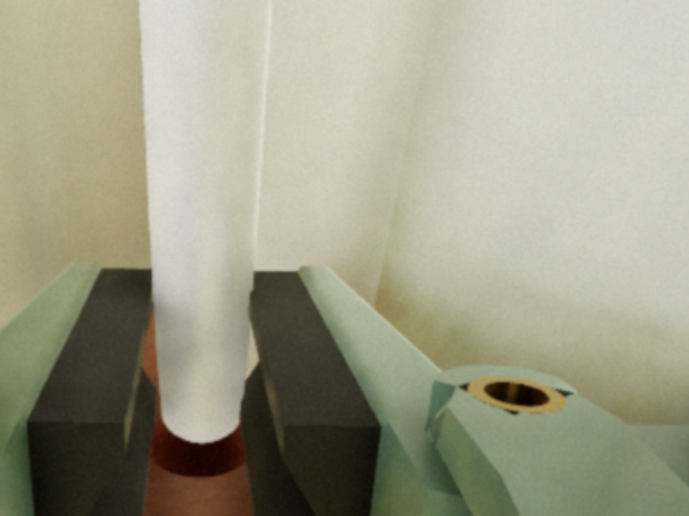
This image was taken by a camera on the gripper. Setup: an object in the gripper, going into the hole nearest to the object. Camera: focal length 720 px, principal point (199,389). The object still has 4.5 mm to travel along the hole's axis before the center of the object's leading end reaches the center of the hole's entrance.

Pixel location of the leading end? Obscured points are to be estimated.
(201,418)
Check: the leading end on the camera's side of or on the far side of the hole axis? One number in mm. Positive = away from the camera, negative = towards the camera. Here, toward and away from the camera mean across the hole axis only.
-0.2
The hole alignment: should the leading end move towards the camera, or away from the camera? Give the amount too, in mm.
0.2 mm away
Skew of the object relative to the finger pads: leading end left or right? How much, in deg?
1 deg right
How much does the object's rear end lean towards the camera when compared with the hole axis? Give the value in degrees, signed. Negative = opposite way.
+11
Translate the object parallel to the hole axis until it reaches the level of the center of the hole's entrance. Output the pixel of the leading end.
(201,442)
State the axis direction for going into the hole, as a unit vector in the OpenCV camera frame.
[-0.02, 0.84, 0.55]
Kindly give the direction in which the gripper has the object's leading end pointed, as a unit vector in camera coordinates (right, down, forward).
[0.00, 0.71, 0.70]
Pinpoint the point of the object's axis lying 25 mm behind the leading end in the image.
(202,285)
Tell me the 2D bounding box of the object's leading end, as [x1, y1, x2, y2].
[162, 391, 240, 448]
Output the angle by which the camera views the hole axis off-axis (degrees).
52
